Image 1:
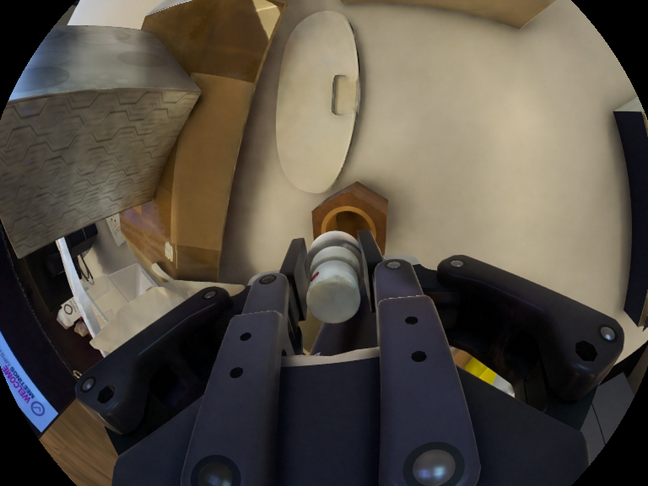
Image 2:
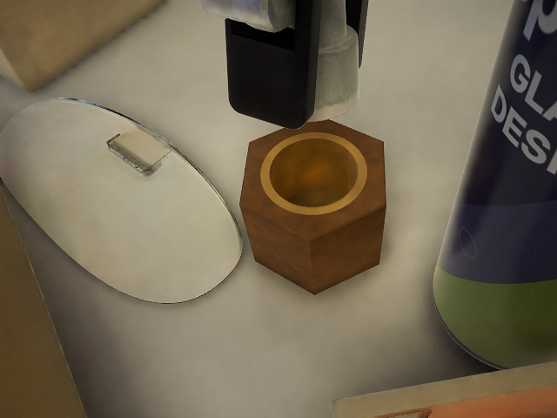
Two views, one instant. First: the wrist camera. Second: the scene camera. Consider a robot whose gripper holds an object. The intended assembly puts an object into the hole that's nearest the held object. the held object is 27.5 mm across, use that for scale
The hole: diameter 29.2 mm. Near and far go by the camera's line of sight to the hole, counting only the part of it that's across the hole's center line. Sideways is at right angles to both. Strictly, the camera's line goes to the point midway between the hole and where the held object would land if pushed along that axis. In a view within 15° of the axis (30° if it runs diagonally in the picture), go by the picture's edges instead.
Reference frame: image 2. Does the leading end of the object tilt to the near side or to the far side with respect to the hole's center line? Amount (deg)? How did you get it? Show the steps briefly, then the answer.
Leading end at (309, 99)
10 mm back along its center line: (307, 64)
If it were straight, that would be at (307, 70)
The difference has a component of 7.1 px to the far side
At about 2.48 px/mm, that's 7.1 / 2.48 = 2.9 mm
Its tail end leans asin(2.9 / 10) = 17° that way, so its leading end points to the near side
So: 17° to the near side
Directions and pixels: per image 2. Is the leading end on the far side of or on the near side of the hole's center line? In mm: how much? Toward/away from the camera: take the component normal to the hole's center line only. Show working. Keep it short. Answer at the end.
Image 2: leading end at (309, 99), hole at (313, 171)
Image 1: leading end at (335, 257), hole at (348, 233)
Let g be the gap along the axis, d the offset away from image 2's camera, and s the offset to the right in image 2
s ≈ 0.3 mm
In image 2 it looks 19.9 mm out along the axis: 0.64 g + 0.77 d = 19.9
In image 1 it looks 13.5 mm out along the axis: 0.41 g - 0.8 d + 0.43 s = 13.5
Solving: g = 31.7 mm, d = -0.5 mm
So: 0.5 mm to the near side
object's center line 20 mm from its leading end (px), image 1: (335, 272)
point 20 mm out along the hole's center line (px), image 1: (341, 246)
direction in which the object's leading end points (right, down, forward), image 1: [0.05, -0.26, 0.97]
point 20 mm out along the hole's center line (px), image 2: (310, 128)
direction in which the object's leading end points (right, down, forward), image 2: [0.09, 0.79, 0.61]
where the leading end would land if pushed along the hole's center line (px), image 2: (314, 172)
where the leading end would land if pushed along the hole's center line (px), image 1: (347, 234)
